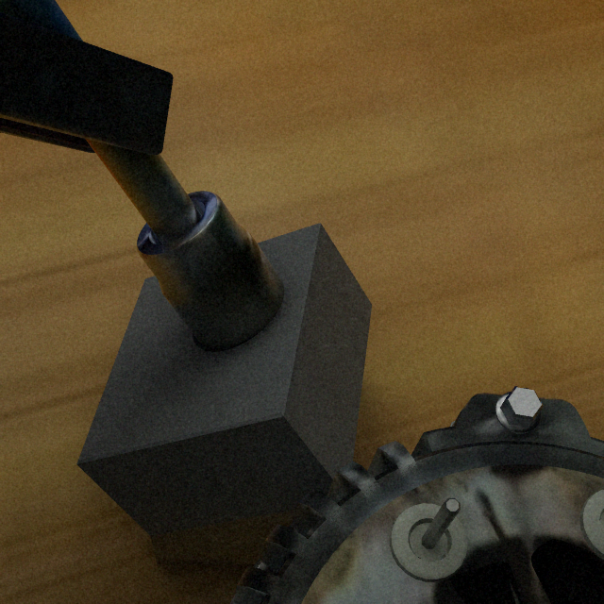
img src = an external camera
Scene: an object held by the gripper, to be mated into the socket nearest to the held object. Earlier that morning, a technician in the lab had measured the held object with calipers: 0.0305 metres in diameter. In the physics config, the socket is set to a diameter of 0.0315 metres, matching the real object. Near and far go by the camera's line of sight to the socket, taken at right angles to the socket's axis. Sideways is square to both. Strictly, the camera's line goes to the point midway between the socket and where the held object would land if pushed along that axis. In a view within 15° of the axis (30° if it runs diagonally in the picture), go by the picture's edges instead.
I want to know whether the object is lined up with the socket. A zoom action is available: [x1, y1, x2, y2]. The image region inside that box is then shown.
[100, 130, 400, 430]
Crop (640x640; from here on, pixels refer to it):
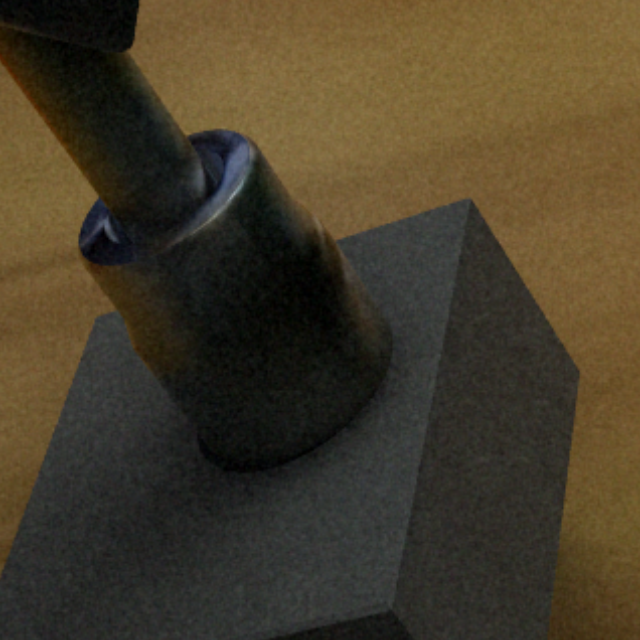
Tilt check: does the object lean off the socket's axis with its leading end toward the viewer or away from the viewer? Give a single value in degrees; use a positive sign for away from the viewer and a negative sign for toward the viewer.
-1
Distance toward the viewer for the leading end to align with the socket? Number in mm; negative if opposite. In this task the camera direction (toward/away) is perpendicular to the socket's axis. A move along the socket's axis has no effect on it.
-1.6
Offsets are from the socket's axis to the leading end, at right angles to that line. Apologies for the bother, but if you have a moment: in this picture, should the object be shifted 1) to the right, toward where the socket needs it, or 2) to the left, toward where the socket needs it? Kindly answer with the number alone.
2
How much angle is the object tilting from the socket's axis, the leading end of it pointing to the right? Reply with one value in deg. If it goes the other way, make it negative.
-1
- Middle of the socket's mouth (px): (292, 386)
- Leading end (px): (299, 385)
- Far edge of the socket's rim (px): (257, 339)
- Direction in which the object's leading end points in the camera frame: [0.46, 0.69, 0.56]
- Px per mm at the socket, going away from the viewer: 3.9
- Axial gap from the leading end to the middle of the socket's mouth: 0.6 mm
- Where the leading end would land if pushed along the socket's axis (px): (301, 387)
